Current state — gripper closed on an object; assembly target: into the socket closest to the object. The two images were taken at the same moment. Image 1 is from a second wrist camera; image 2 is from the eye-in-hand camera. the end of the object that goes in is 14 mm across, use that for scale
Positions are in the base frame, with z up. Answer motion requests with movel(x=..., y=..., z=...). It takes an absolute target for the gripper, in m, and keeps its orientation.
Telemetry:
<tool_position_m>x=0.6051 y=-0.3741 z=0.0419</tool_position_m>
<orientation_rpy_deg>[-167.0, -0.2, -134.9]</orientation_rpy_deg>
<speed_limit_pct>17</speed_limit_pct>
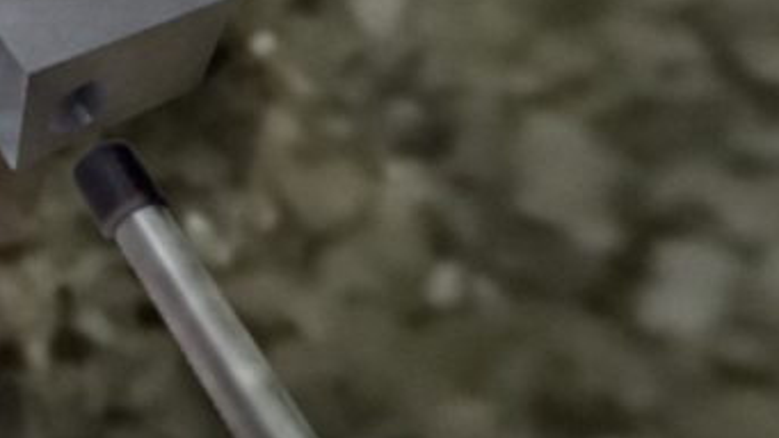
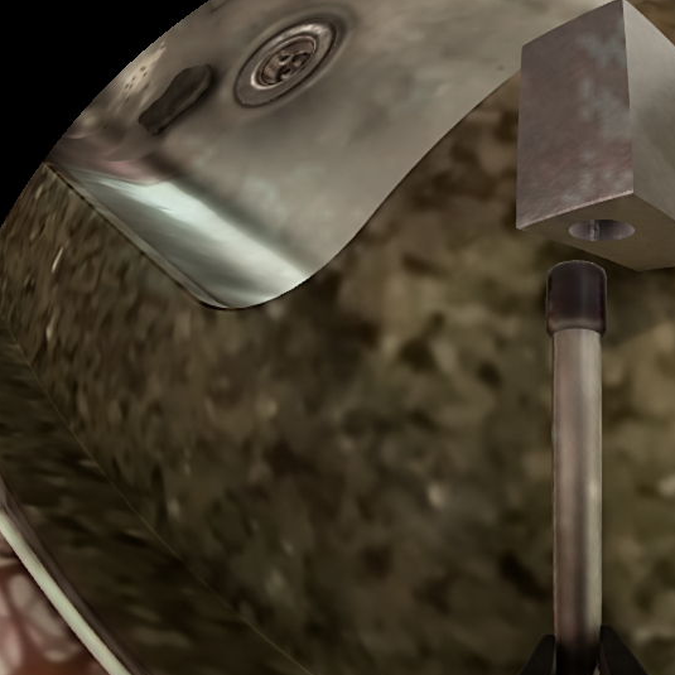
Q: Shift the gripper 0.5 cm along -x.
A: movel(x=0.6001, y=-0.3741, z=0.0419)
